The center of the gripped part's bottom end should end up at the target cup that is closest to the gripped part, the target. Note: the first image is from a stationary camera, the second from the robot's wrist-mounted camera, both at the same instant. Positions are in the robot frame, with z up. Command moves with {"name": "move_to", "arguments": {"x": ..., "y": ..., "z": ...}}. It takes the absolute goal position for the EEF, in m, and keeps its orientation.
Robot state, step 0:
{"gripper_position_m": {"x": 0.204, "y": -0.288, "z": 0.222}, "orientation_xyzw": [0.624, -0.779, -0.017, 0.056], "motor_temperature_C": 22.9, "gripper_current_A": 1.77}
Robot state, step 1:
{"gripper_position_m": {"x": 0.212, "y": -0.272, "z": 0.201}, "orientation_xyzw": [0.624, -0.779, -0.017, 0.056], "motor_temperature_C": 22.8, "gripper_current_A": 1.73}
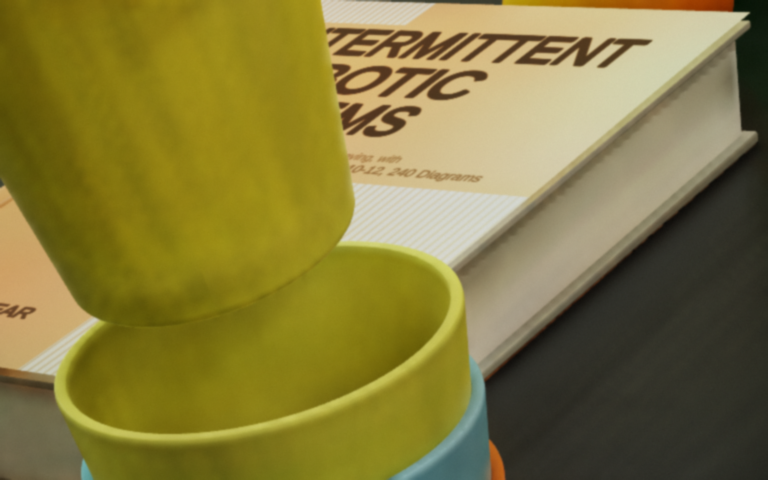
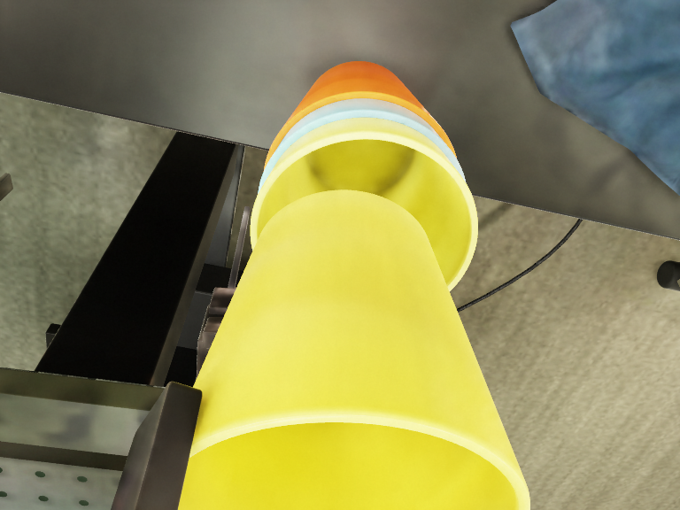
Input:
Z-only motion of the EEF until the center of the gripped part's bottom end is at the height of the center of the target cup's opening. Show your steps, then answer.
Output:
Now at {"x": 0.212, "y": -0.272, "z": 0.201}
Move by {"x": 0.000, "y": 0.000, "z": -0.016}
x: 0.212 + 0.000 = 0.212
y: -0.272 + 0.000 = -0.272
z: 0.201 - 0.016 = 0.185
=> {"name": "move_to", "arguments": {"x": 0.212, "y": -0.272, "z": 0.185}}
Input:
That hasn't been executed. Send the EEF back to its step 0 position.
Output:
{"name": "move_to", "arguments": {"x": 0.204, "y": -0.288, "z": 0.222}}
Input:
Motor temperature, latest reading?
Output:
22.8 C
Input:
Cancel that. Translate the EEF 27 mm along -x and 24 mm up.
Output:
{"name": "move_to", "arguments": {"x": 0.185, "y": -0.272, "z": 0.225}}
